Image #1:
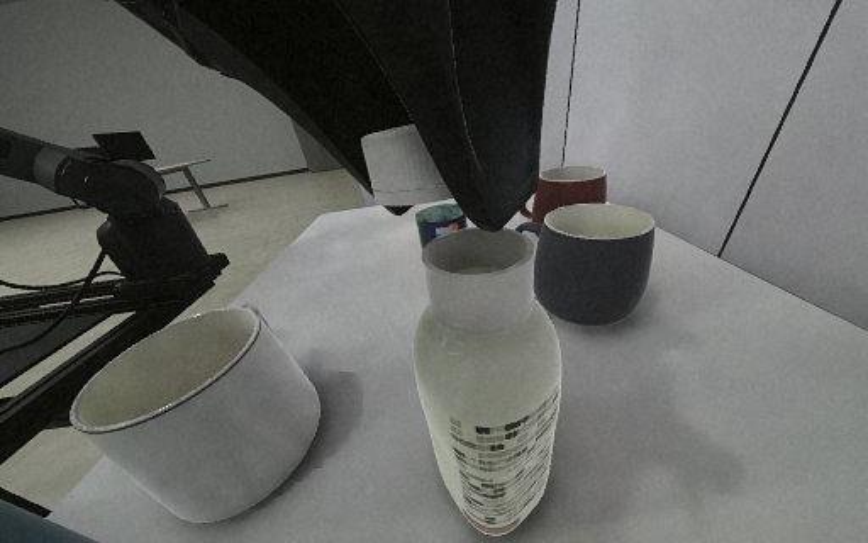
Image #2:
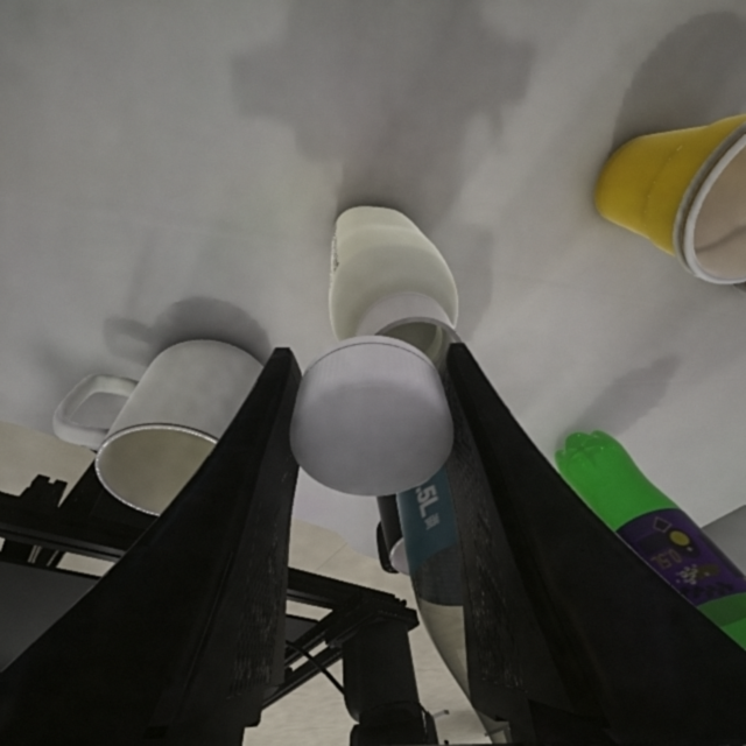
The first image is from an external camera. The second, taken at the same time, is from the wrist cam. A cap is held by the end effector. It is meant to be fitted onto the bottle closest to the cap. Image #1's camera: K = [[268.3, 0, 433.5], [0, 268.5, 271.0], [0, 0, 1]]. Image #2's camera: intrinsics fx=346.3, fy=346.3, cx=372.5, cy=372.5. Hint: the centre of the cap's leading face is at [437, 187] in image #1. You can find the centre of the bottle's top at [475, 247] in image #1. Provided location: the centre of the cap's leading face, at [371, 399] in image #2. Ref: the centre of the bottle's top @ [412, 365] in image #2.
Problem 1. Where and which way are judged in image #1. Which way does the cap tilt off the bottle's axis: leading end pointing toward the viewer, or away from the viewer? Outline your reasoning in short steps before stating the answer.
If it were straight, the cap would be seen about 76° from end-on
It's seen about 80° from end-on
Its tail end leans 80 - 76 = 4° away from the viewer, so its leading end points toward the viewer
So: toward
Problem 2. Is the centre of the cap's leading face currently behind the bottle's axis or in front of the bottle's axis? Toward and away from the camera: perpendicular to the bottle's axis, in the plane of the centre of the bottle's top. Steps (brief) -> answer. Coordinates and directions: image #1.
Image #1: leading end at [437, 187], bottle at [475, 247]
Image #2: leading end at [371, 399], bottle at [412, 365]
Let g be the gap along the axis, d the offset away from image #1's camera, and s the offset to the right in image #1
s ≈ -9.6 mm
In image #1 it looks 19.5 mm out along the axis: 0.89 g + 0.45 d + 0.03 s = 19.5
In image #2 it looks 5.1 mm out along the axis: 0.57 g - 0.72 d - 0.4 s = 5.1
Solving: g = 16.5 mm, d = 11.3 mm
So: behind
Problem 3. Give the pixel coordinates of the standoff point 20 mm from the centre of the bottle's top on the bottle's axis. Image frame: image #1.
[471, 180]
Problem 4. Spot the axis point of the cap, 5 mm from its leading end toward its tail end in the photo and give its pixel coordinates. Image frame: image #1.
[434, 170]
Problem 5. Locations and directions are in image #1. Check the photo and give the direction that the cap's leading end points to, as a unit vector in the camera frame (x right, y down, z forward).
[0.18, 0.88, 0.45]
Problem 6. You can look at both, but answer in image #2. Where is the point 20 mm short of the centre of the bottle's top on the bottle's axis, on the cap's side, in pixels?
[427, 404]
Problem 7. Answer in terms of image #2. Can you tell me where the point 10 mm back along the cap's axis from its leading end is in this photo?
[371, 424]
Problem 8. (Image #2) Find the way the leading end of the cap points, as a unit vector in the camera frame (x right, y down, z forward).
[-0.02, -0.54, 0.84]
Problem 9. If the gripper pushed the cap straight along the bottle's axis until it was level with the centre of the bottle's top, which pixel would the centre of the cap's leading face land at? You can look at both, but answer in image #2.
[366, 366]
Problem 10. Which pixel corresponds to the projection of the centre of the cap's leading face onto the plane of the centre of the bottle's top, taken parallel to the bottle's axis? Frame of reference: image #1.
[444, 236]
